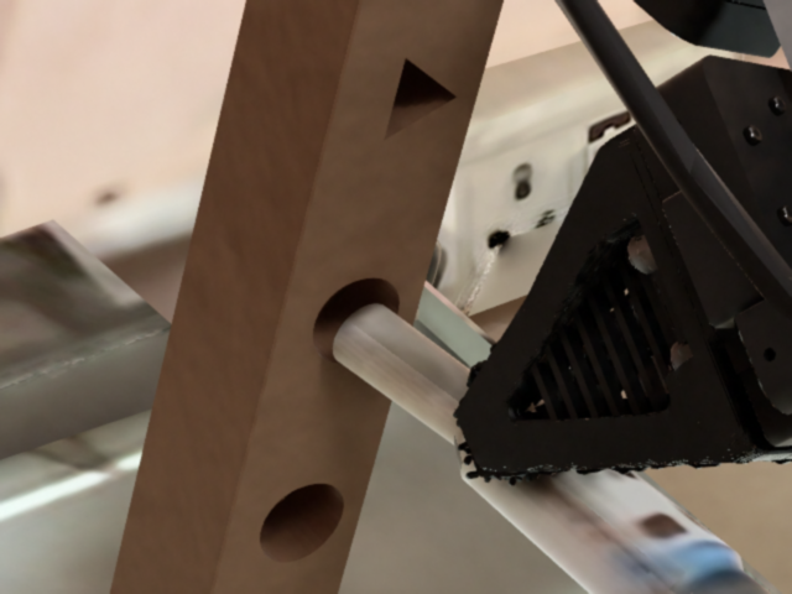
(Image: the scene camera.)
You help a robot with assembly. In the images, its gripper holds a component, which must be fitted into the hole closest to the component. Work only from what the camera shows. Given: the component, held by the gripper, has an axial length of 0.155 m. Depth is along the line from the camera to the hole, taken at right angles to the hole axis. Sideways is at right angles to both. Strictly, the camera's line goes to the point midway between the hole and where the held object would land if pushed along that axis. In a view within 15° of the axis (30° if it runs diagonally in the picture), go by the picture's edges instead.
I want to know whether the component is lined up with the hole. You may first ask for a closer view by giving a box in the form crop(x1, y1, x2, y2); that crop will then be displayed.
crop(230, 200, 480, 450)
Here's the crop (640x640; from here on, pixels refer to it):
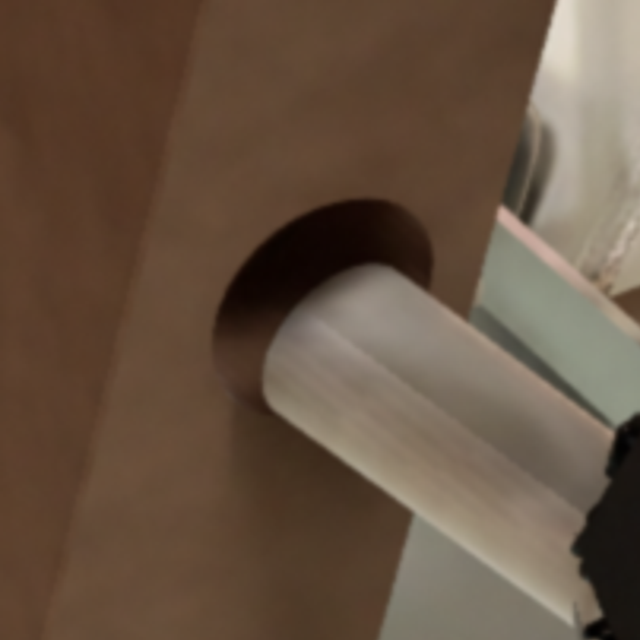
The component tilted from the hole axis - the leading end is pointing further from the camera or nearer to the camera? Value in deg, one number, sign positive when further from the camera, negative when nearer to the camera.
-7
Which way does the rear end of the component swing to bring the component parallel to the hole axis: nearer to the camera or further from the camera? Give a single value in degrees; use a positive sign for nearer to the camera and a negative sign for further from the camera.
7
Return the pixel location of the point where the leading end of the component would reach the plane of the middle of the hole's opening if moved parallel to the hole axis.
[317, 323]
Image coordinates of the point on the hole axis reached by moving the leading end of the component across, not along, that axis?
[340, 320]
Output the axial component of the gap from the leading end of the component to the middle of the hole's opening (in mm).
3 mm
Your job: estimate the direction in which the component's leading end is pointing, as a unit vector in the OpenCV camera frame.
[-0.64, -0.51, 0.58]
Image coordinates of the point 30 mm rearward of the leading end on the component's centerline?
[556, 520]
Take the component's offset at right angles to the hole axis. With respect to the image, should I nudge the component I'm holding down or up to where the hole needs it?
up
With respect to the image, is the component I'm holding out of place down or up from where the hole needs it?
down
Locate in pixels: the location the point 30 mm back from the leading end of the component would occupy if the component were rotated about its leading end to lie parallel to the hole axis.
[526, 516]
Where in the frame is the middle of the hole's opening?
[323, 305]
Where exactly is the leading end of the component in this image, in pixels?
[334, 338]
